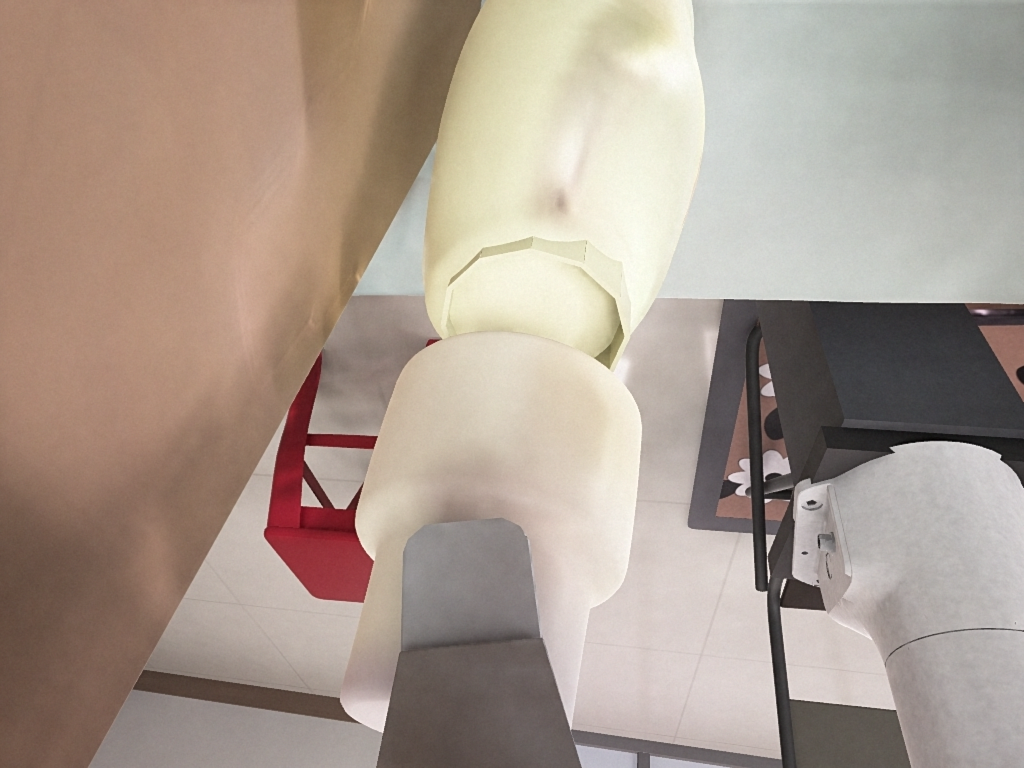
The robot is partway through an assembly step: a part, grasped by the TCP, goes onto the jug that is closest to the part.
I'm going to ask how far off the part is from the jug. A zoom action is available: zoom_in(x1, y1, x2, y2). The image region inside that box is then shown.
zoom_in(330, 200, 790, 660)
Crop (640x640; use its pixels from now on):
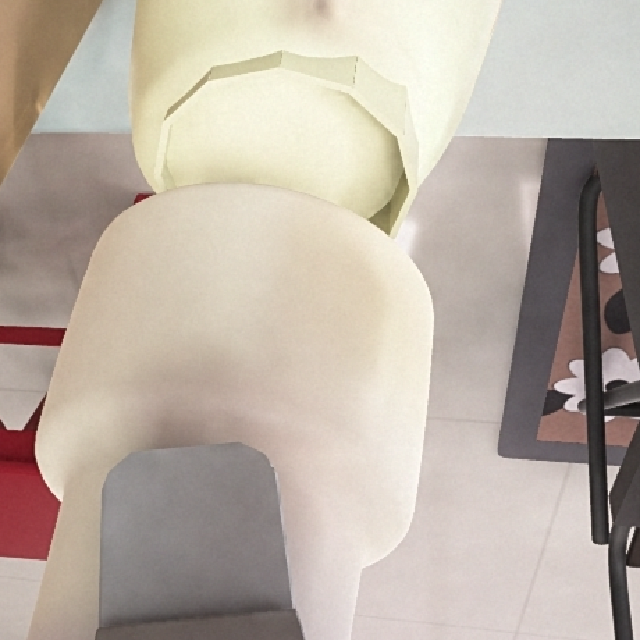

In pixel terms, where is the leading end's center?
[259, 301]

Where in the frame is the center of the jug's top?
[283, 182]

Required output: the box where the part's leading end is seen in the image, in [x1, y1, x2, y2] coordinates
[95, 177, 432, 394]

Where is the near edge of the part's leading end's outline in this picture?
[283, 182]

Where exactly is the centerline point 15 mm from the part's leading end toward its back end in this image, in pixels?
[244, 375]

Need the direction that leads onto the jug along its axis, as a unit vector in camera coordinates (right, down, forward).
[0.15, -0.69, 0.70]

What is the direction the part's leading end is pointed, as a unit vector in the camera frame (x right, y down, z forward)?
[0.17, -0.75, 0.64]

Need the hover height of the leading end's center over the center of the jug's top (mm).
31.3

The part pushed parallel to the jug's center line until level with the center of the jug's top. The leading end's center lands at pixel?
[283, 183]

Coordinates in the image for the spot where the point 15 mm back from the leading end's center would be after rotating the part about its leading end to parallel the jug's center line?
[245, 371]

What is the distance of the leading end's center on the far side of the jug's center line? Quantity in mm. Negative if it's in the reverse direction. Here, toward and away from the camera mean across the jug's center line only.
0.2

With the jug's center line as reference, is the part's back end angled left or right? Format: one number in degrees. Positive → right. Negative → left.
0

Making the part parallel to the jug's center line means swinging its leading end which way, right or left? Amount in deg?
0 deg

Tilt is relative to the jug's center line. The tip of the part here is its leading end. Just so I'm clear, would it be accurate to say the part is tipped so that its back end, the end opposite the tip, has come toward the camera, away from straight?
No

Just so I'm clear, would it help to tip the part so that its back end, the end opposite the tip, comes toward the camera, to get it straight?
Yes

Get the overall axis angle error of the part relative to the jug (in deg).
5

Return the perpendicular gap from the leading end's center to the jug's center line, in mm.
0.2
